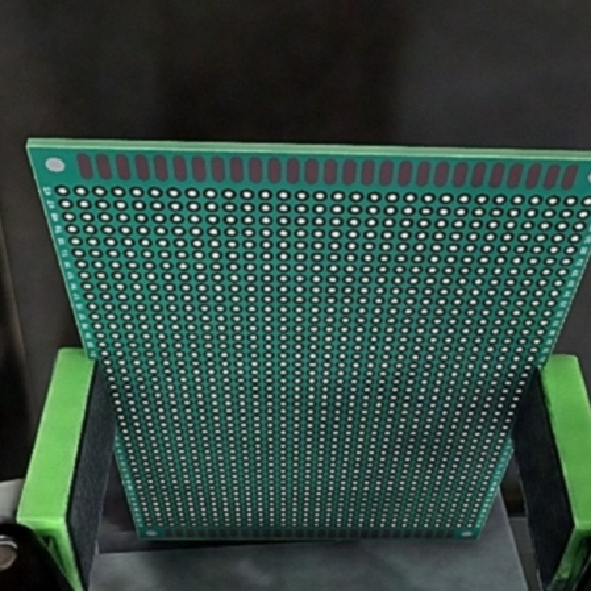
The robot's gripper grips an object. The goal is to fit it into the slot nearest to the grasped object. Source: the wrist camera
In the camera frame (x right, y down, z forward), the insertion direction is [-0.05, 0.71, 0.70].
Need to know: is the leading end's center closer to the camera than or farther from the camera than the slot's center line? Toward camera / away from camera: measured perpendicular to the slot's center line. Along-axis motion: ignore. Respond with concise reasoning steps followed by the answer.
Leading end at (310,536), slot at (273,533)
Gap along the axis ≈ 1.9 mm
Pushed straight in, it lands at (309,541)
Its miss has a component of 7.3 px closer to the camera
Scale that way ≈ 3.5 px/mm
Offset = 7.3 / 3.5 = 2.1 mm
So: closer
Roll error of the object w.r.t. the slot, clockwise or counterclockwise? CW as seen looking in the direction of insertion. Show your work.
Across its leading end, its midline runs from (140,536) to (477,537)
Matched to the slot, that would run from (139,547) to (475,525)
So it's rolled about 4° clockwise
So: clockwise
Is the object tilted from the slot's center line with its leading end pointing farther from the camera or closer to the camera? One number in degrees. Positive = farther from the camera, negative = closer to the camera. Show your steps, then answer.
Leading end at (310,536)
50 mm back along its center line: (316,425)
If it were straight, that would be at (316,392)
The difference has a component of 31.0 px closer to the camera
At about 3.76 px/mm, that's 31.0 / 3.76 = 8.2 mm
Its tail end leans asin(8.2 / 50) = 9° that way, so its leading end points farther from the camera
So: 9
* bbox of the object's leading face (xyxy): [139, 533, 477, 540]
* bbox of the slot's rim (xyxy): [92, 513, 448, 554]
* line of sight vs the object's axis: 25°
